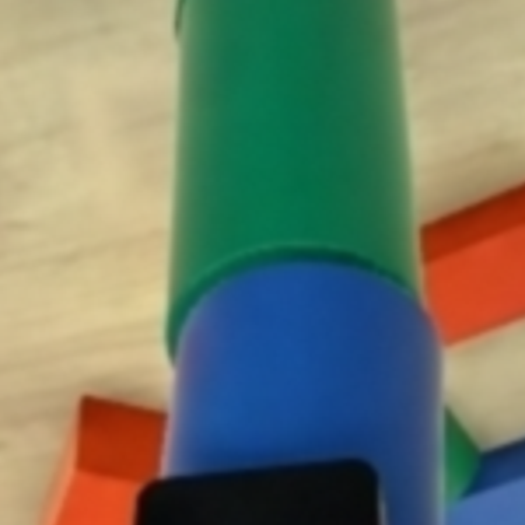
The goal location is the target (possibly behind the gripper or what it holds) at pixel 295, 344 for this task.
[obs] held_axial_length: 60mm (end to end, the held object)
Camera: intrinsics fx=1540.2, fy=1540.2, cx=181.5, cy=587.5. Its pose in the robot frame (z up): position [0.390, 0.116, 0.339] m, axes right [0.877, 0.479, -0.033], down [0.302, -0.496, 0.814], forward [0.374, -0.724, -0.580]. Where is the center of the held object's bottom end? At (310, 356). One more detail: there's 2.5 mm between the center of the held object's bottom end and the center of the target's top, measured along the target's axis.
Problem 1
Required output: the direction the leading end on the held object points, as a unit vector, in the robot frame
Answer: [0.05, 0.05, -1.00]

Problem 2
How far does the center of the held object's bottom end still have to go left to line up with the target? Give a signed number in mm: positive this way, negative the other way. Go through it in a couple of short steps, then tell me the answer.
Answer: Leading end at (310, 356), target at (295, 344)
Gap along the axis ≈ 2.5 mm
Pushed straight on, it lands at (309, 340)
Its miss has a component of 14.3 px right
Scale that way ≈ 8.93 px/mm
Offset = 14.3 / 8.93 = 1.6 mm
So: 1.6

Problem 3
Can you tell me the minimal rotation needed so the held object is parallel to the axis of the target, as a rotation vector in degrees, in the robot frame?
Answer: [-3, 3, 0]

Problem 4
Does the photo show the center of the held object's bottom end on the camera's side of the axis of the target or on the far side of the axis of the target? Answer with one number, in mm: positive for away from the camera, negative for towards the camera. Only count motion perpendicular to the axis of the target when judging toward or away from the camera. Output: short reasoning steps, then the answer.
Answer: Leading end at (310, 356), target at (295, 344)
Gap along the axis ≈ 2.5 mm
Pushed straight on, it lands at (309, 340)
Its miss has a component of 3.4 px towards the camera
Scale that way ≈ 6.32 px/mm
Offset = 3.4 / 6.32 = 0.5 mm
So: -0.5
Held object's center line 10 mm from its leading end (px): (305, 424)
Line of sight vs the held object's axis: 47°
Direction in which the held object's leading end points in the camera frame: [0.10, -0.82, 0.56]
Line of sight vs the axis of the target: 46°
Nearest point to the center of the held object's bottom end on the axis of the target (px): (295, 360)
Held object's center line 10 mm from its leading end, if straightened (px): (311, 424)
